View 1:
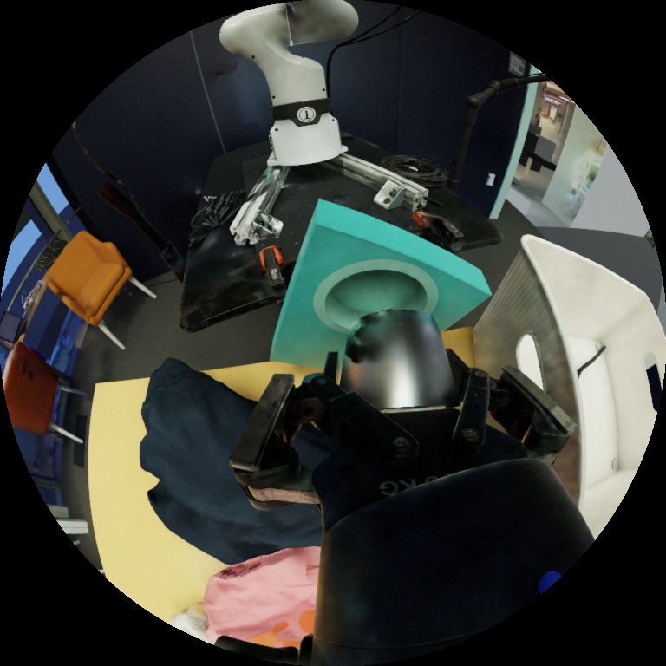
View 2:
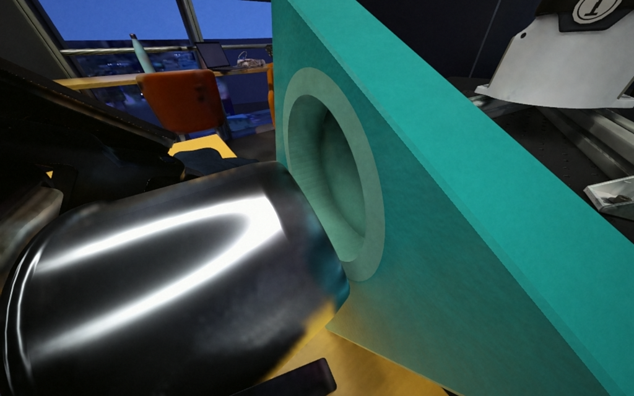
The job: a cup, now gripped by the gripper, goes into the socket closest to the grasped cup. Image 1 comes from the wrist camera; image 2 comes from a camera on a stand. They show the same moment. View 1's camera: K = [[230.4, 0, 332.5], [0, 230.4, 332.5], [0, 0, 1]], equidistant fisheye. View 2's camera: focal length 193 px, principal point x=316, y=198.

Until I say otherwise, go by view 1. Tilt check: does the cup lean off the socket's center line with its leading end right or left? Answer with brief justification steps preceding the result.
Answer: Leading end at x=392, y=324
50 mm back along its center line: x=396, y=400
If it were straight, that would be at x=400, y=397
The difference has a component of 2.9 px left
At about 1.64 px/mm, that's 2.9 / 1.64 = 1.8 mm
Its rear end leans asin(1.8 / 50) = 2° that way, so its leading end points right
=> Right
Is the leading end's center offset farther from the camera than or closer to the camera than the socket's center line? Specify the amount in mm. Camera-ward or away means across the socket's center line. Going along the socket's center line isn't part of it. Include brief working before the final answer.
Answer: View 1: leading end at x=392, y=324, socket at x=376, y=306
View 2: leading end at x=311, y=224, socket at x=315, y=184
Let g be the gap along the axis, d the offset away from view 1's camera, and s the offset to the right in view 1
s ≈ 9.4 mm
In view 1 it looks 12.9 mm out along the axis: 0.81 g + 0.59 d - 0.02 s = 12.9
In view 2 it looks 15.0 mm across the axis (down is positive): 0.89 d + 0.45 s = 15.0
Solving: g = 7.3 mm, d = 12.1 mm
=> 12.1 mm farther
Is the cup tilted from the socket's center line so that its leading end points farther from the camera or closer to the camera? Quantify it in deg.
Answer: 13° closer
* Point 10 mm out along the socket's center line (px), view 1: x=377, y=319
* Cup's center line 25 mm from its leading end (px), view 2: x=254, y=257
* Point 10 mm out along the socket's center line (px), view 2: x=293, y=190
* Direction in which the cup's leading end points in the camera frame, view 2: [0.87, -0.46, 0.18]
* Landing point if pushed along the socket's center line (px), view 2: x=328, y=218
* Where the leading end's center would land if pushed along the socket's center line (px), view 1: x=391, y=315
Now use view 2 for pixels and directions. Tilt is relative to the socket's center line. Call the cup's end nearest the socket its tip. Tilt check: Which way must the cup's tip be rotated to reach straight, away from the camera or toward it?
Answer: The tip must be rotated 9° away from the camera.
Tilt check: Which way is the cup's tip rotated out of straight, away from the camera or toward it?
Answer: The tip is rotated 9° toward the camera.
